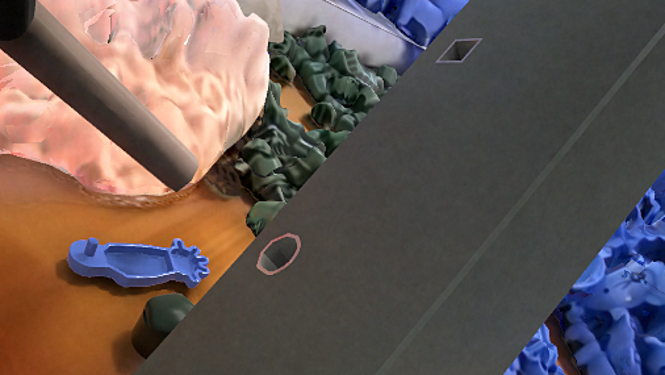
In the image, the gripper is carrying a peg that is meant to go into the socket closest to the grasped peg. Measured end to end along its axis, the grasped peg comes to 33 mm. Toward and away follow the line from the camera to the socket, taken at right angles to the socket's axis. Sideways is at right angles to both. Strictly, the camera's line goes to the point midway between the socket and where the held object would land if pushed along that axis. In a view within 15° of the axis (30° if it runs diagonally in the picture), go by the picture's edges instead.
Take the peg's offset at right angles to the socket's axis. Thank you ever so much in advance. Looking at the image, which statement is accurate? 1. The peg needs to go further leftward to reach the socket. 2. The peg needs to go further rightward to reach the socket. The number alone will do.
2
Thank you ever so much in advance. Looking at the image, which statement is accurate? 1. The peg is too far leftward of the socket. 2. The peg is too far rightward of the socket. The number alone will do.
1
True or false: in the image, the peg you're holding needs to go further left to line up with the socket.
False
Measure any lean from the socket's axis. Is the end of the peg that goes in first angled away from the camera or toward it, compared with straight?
away
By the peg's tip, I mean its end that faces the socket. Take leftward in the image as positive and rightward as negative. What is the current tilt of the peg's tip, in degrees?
-5°
